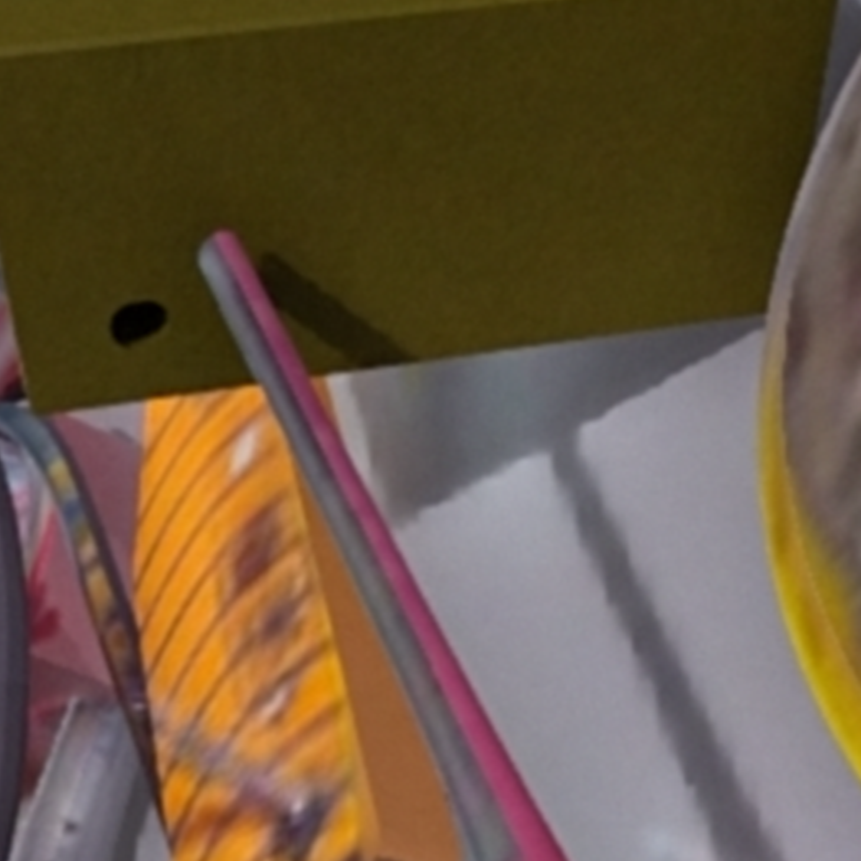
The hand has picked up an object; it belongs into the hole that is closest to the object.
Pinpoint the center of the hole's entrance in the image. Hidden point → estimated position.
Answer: (140, 325)

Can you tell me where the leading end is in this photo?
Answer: (217, 249)

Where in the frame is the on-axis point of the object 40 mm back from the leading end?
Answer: (441, 659)

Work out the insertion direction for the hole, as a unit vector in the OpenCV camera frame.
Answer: [-0.20, -0.59, 0.78]

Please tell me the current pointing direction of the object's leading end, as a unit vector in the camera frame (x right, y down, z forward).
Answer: [-0.43, -0.69, 0.57]

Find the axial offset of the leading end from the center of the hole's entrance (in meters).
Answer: 0.0017 m

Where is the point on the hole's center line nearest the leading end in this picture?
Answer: (141, 337)

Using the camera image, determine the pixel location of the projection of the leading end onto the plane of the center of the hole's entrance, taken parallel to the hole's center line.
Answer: (214, 237)

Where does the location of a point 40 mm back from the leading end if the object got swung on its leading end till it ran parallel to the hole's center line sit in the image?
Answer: (290, 619)

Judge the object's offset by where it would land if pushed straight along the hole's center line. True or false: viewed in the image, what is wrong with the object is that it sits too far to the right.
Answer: True

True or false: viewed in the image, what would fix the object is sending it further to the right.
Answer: False

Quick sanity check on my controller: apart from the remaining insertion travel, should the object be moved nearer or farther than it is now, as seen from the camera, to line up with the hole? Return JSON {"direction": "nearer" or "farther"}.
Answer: {"direction": "farther"}

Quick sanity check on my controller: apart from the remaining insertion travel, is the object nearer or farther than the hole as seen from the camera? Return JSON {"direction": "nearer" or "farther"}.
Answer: {"direction": "nearer"}

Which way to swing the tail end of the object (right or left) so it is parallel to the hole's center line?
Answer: left

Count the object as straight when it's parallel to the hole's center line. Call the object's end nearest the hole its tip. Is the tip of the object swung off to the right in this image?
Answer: No.

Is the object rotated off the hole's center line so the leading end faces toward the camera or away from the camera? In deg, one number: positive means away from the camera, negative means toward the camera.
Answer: -13

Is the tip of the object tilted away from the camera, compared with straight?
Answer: No

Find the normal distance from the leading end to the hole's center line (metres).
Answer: 0.0103 m
